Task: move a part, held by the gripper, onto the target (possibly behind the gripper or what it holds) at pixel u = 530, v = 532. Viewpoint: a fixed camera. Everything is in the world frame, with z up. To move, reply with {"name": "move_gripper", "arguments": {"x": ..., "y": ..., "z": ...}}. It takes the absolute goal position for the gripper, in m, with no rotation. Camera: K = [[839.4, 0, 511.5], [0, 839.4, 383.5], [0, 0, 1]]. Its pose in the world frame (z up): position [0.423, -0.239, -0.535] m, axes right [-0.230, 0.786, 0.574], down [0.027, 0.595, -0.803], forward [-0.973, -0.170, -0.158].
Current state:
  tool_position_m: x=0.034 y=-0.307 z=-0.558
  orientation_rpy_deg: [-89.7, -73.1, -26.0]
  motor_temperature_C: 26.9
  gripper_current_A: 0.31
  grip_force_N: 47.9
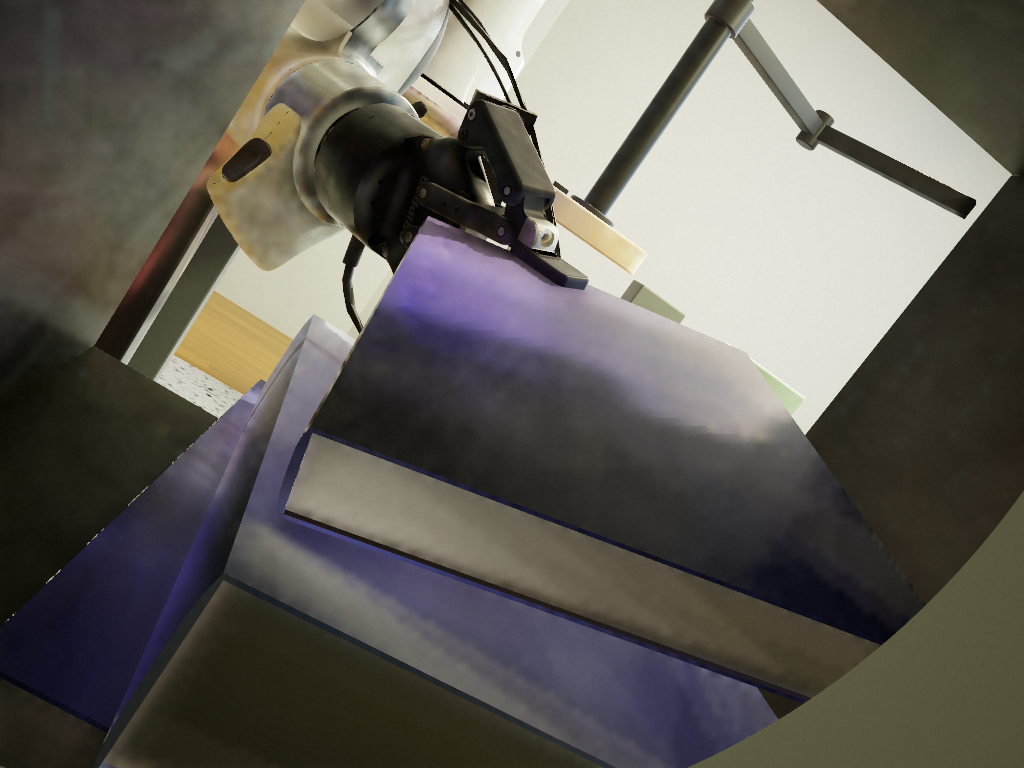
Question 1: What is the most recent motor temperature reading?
26.9 C

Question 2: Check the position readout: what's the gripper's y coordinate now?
-0.307 m
